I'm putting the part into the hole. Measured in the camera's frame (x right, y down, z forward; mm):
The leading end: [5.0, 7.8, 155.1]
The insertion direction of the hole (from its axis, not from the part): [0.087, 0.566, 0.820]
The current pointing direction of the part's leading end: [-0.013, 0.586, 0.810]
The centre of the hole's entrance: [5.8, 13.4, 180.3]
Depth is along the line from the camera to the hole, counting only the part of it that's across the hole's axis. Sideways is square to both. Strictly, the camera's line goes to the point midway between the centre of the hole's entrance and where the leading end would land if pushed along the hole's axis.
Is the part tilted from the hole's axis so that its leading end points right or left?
left
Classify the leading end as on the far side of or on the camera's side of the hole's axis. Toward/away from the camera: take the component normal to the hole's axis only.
camera's side
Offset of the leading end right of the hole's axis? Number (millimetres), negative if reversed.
0
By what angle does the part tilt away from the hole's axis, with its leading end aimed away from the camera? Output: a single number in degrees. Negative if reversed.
-1
